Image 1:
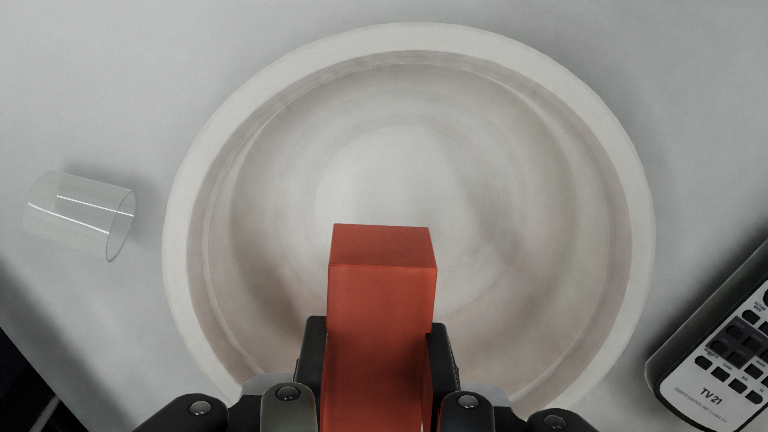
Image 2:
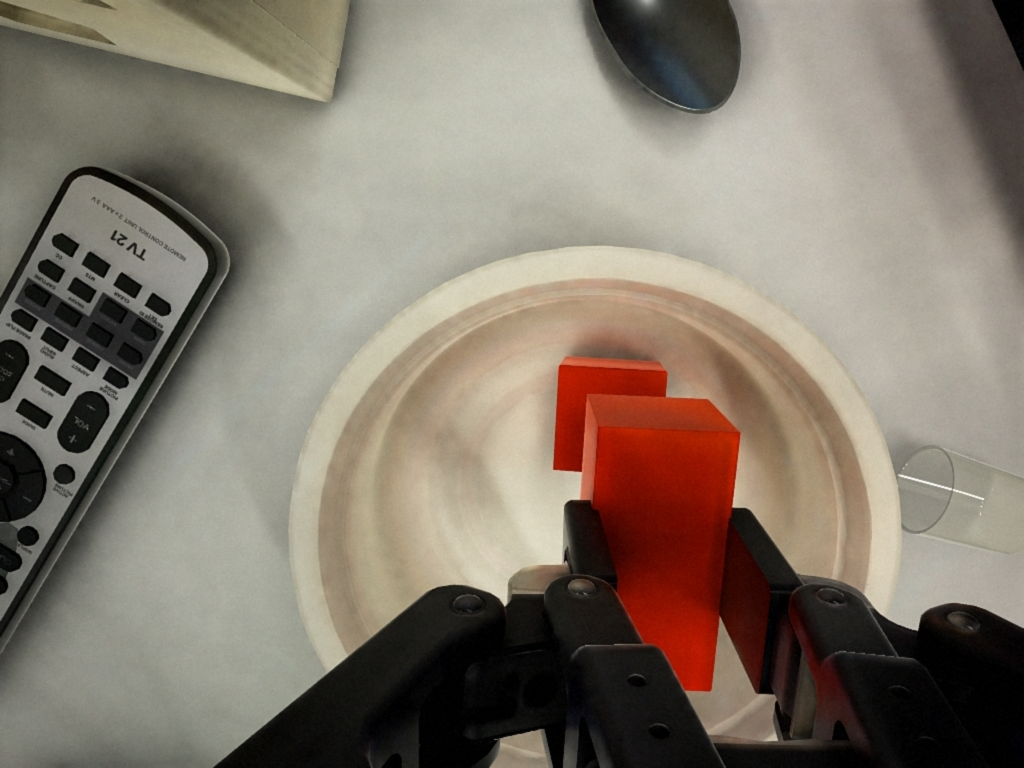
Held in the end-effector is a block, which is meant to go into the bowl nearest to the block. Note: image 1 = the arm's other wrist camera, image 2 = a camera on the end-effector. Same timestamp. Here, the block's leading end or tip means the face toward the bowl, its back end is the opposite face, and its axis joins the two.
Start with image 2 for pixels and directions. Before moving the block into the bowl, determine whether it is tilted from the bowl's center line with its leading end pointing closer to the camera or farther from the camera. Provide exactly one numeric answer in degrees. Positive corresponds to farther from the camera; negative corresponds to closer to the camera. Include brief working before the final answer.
Leading end at [637, 513]
20 mm back along its center line: [650, 547]
If it were straight, that would be at [649, 546]
The difference has a component of 1.4 px farther from the camera
At about 4.18 px/mm, that's 1.4 / 4.18 = 0.3 mm
Its back end leans asin(0.3 / 20) = 1° that way, so its leading end points closer to the camera
Answer: -1
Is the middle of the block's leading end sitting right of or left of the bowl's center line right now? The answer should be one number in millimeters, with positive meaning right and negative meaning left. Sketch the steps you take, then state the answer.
Leading end at [637, 513], bowl at [590, 556]
Gap along the axis ≈ 1.0 mm
Pushed straight in, it lands at [637, 511]
Its miss has a component of 55.8 px right
Scale that way ≈ 3.98 px/mm
Offset = 55.8 / 3.98 = 14.0 mm
Answer: 14.0
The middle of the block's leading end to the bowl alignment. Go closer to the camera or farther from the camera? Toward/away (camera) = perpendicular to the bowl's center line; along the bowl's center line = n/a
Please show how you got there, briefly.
Image 2: leading end at [637, 513], bowl at [590, 556]
Image 1: leading end at [375, 310], bowl at [411, 275]
Let g be the gap along the axis, d the offset away from image 2's camera, and s the offset to the right in image 2
s ≈ 14.0 mm
In image 2 it looks -8.7 mm out along the axis: 0.42 g + 0.91 d - 0.08 s = -8.7
In image 1 it looks 9.2 mm out along the axis: 0.47 g - 0.88 d + 0.06 s = 9.2
Solving: g = 1.2 mm, d = -8.9 mm
Answer: farther
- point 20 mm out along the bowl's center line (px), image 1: [417, 307]
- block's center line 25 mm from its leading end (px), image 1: [376, 354]
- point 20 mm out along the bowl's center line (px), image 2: [596, 593]
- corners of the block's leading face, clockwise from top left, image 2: [586, 393], [708, 398], [684, 625], [571, 620]
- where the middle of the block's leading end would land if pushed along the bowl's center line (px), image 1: [375, 309]
